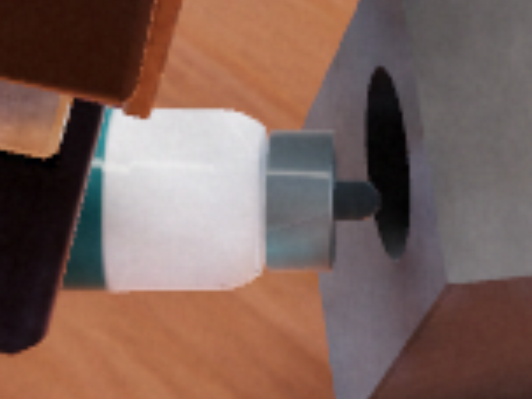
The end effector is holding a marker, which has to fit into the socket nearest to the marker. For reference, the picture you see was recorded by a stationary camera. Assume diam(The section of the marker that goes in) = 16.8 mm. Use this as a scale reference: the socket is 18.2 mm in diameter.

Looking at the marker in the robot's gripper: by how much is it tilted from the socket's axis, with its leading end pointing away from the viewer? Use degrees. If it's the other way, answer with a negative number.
-14
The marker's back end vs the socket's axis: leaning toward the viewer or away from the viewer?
away
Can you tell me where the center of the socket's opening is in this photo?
x=387, y=163
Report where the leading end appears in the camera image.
x=379, y=200
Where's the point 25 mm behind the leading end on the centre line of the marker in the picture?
x=106, y=199
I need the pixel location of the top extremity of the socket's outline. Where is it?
x=378, y=65
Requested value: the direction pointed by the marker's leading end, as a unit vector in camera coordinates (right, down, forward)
[1.00, 0.01, 0.08]
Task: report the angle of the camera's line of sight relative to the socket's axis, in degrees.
78 deg
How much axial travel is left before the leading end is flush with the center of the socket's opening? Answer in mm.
1 mm
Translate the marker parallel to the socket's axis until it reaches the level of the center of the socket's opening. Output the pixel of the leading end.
x=394, y=199
